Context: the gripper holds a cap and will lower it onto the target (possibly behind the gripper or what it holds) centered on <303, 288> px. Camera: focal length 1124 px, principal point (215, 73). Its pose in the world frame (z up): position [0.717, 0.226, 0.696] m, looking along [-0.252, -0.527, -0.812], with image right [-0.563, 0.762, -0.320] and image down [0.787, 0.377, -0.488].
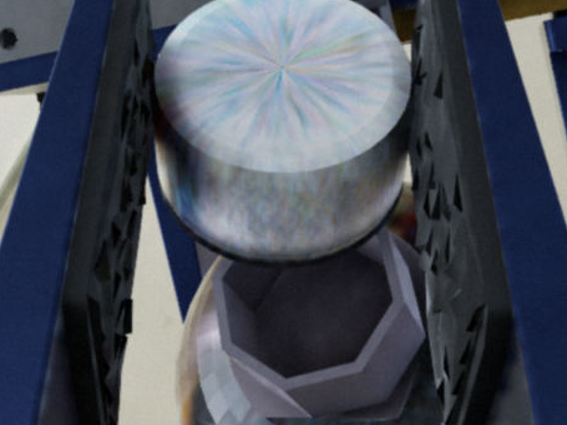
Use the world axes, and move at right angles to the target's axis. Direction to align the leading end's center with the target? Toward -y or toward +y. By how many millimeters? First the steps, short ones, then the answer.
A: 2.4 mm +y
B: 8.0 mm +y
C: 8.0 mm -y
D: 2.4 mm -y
Move to the right ≈ 0.0 mm, along [-0.59, 0.80, 0.00]
Move toward the bottom of the picture ≈ 13.5 mm, along [0.80, 0.59, 0.00]
y: 0.0 × 0.8 + 13.5 × 0.59 = 8.0 mm
Answer: B
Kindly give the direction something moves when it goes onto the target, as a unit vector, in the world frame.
[0.00, 0.00, -1.00]
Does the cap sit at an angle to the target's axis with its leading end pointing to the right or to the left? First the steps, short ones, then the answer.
Leading end at (280, 164)
10 mm back along its center line: (280, 113)
If it were straight, that would be at (258, 130)
The difference has a component of 21.7 px to the right
At about 7.88 px/mm, that's 21.7 / 7.88 = 2.8 mm
Its upper end leans asin(2.8 / 10) = 16° that way, so its leading end points to the left
Answer: left
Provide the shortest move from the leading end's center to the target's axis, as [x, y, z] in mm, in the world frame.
[10.8, 8.0, 0.0]
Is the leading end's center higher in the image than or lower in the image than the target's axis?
higher
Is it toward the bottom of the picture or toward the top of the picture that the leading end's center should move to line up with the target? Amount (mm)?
down, 13.5 mm
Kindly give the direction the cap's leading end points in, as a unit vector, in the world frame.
[0.34, -0.09, -0.94]
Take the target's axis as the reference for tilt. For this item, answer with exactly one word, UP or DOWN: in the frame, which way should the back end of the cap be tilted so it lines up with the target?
DOWN
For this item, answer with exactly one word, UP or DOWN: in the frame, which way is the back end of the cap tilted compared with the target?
UP
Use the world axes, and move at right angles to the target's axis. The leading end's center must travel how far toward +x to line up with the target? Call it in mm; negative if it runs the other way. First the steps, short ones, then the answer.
Move to the right ≈ 0.0 mm, along [-0.59, 0.80, 0.00]
Move toward the bottom of the picture ≈ 13.5 mm, along [0.80, 0.59, 0.00]
x: 0.0 × -0.59 + 13.5 × 0.8 = 10.8 mm
Answer: 10.8
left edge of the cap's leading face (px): (158, 160)
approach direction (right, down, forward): [0.32, 0.49, 0.81]
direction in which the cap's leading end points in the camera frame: [0.04, 0.69, 0.73]
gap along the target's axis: 9.8 mm
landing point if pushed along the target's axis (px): (299, 194)
